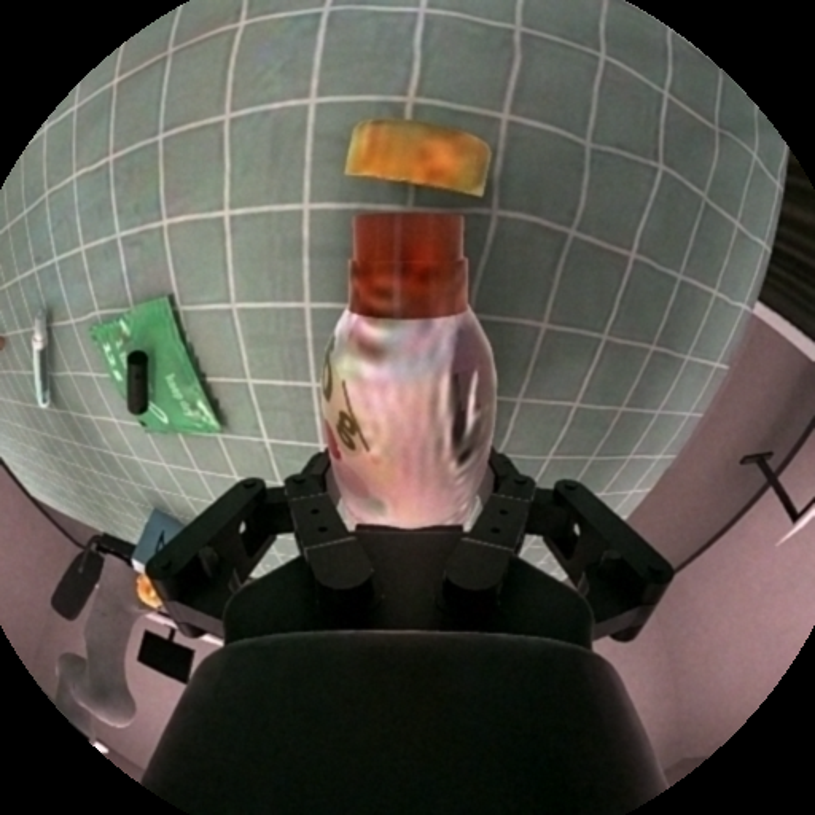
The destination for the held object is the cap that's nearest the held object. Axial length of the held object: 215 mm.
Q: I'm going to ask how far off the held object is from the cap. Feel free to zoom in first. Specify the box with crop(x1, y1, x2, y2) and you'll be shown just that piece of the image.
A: crop(190, 80, 660, 550)
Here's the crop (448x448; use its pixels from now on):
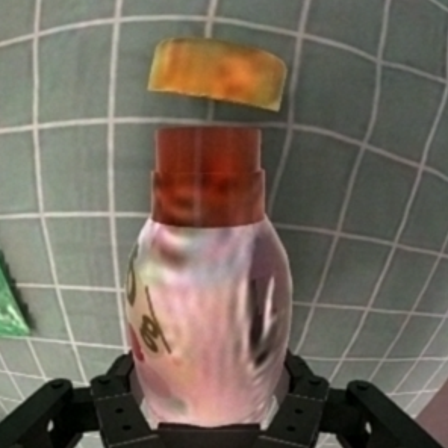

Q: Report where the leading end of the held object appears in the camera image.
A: [208, 127]

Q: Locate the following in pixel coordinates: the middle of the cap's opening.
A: [213, 97]

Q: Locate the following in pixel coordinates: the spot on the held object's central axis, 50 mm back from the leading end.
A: [209, 264]

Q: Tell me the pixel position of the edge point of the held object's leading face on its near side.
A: [207, 124]

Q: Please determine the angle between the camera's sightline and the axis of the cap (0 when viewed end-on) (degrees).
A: 88°

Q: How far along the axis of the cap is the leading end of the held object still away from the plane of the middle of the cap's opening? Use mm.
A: 11 mm

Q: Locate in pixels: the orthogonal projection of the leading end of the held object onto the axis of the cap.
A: [208, 127]

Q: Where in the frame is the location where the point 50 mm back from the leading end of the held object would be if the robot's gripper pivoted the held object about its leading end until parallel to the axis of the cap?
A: [187, 255]

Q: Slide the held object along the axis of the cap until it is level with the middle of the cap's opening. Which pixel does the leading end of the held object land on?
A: [213, 97]

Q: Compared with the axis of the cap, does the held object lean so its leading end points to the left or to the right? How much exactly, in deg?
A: left, 10°

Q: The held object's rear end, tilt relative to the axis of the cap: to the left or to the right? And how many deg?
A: right, 10°

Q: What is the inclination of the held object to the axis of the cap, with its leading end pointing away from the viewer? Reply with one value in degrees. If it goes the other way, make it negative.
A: 8

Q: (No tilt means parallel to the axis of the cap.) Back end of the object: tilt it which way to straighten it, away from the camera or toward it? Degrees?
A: Away from the camera, 8°
